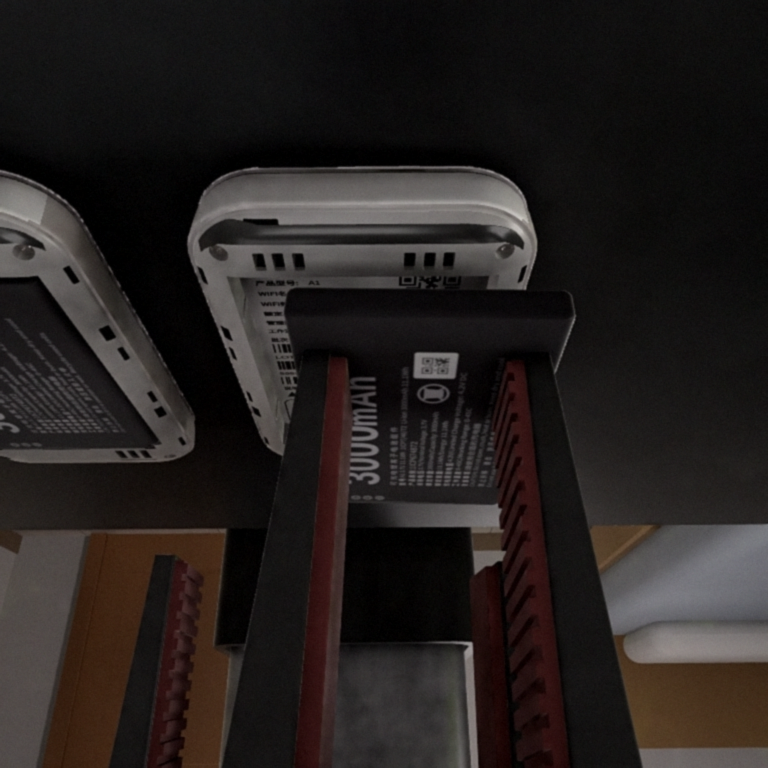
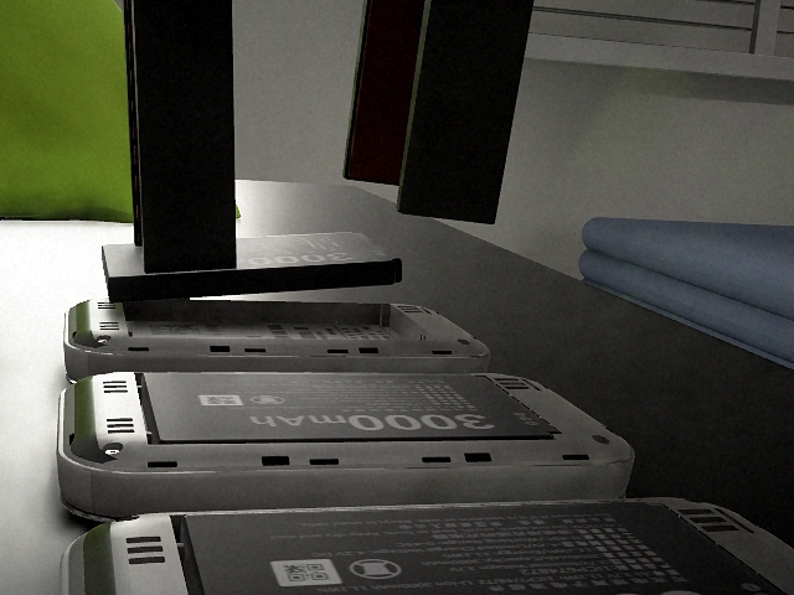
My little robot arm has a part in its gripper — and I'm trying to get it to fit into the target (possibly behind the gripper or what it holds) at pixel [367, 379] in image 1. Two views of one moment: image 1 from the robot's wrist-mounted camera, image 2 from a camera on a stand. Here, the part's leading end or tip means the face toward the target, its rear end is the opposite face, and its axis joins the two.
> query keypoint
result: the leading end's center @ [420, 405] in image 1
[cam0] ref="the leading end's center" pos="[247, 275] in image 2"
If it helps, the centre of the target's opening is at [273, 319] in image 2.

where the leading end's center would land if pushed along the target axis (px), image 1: [418, 366]
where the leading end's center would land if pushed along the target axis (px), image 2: [246, 310]
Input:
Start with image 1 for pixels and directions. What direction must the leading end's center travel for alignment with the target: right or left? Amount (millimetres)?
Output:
left, 12 mm
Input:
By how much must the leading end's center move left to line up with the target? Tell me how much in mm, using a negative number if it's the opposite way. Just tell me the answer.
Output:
12
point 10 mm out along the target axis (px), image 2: [275, 282]
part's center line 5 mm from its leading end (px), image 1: [420, 425]
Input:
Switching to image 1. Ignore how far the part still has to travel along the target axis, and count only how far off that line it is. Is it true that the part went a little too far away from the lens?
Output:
No
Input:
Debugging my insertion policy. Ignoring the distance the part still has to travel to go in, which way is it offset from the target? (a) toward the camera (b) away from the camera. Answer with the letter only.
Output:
a
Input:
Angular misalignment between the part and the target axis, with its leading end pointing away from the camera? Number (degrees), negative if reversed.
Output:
5
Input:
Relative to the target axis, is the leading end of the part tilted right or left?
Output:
right
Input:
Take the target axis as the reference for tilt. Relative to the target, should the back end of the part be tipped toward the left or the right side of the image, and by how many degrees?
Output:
Toward the right side, 2 degrees
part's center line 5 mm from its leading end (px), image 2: [247, 257]
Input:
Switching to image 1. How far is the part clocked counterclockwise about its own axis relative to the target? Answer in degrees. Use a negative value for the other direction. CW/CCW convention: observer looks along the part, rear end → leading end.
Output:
1
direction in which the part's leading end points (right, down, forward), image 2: [0.00, 0.97, 0.23]
